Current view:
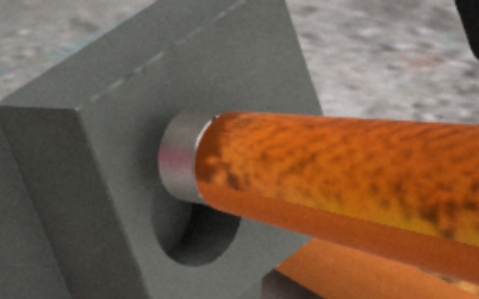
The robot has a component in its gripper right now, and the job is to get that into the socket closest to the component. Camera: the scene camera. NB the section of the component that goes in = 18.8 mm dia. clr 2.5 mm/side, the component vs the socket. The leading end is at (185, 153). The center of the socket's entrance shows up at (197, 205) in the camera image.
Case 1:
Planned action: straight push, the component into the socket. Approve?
No. Swing the component's back end 4 deg up in the image and 5 deg closer to the camera, pivoting on its leading end. Shift the component 10 mm down in the image and 9 mm farther from the camera. Then push it straight in.
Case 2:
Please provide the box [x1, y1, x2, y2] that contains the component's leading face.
[152, 108, 216, 198]
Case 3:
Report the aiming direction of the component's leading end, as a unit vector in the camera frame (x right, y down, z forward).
[-0.67, -0.17, 0.72]
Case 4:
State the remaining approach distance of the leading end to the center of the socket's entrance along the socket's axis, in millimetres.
5 mm
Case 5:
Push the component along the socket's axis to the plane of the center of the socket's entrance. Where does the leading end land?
(166, 151)
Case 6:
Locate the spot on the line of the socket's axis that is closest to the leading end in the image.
(216, 207)
